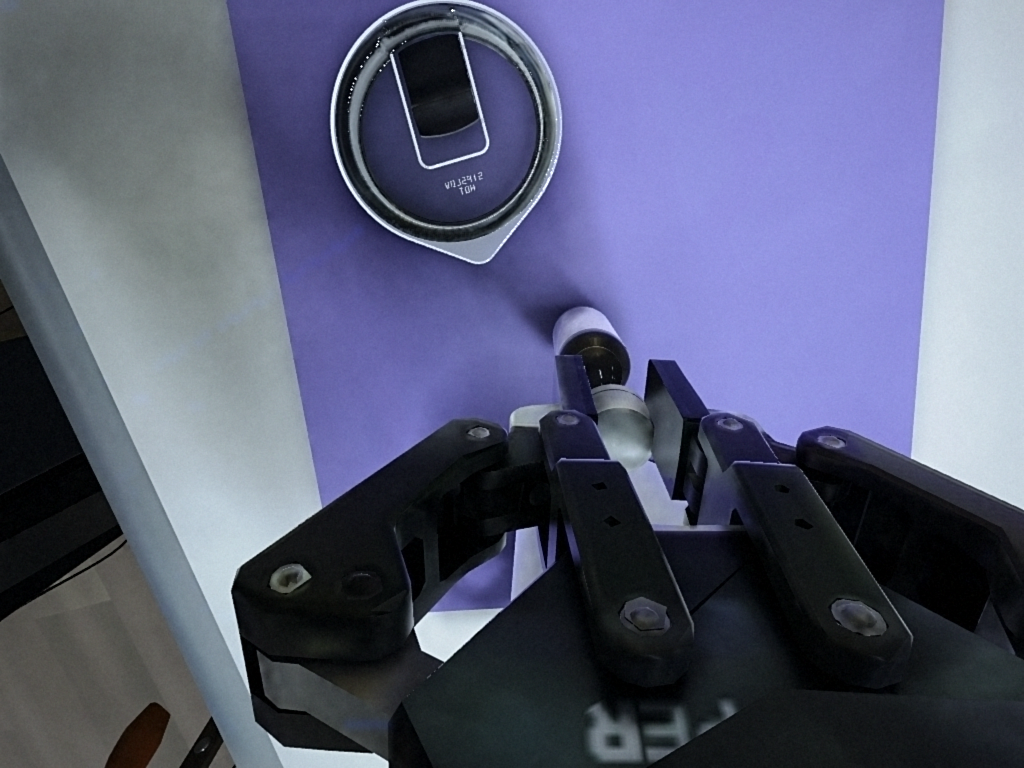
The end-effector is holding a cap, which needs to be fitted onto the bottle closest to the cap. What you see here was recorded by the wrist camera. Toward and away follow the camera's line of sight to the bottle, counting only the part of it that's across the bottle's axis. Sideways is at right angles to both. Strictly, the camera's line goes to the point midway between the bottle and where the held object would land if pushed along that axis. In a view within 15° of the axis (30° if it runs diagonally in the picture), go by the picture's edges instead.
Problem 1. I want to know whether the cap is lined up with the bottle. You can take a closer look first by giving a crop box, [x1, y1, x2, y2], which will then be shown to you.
[530, 310, 720, 500]
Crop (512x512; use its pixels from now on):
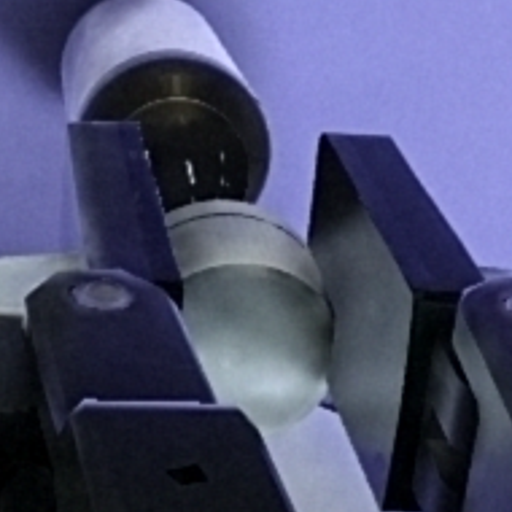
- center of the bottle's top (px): (178, 174)
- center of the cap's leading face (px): (213, 292)
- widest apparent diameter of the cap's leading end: 209 px
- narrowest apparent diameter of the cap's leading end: 179 px
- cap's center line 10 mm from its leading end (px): (228, 340)
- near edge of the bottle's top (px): (156, 109)
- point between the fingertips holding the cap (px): (217, 217)
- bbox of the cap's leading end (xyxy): [110, 199, 316, 380]
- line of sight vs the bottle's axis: 15°
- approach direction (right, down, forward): [0.05, -0.26, 0.96]
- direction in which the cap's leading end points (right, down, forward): [-0.01, -0.43, 0.90]
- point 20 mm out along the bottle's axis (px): (195, 221)
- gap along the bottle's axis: 20 mm
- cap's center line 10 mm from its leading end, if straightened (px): (223, 324)
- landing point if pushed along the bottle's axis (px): (194, 237)

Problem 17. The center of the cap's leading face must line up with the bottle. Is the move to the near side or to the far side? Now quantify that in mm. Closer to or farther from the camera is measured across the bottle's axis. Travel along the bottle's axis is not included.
8 mm to the near side

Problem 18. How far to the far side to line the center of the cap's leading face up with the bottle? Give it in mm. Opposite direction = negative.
-8

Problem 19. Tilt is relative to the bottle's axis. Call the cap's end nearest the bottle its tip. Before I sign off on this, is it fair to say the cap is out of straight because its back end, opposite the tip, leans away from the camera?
Yes
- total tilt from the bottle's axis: 11°
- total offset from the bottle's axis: 8 mm
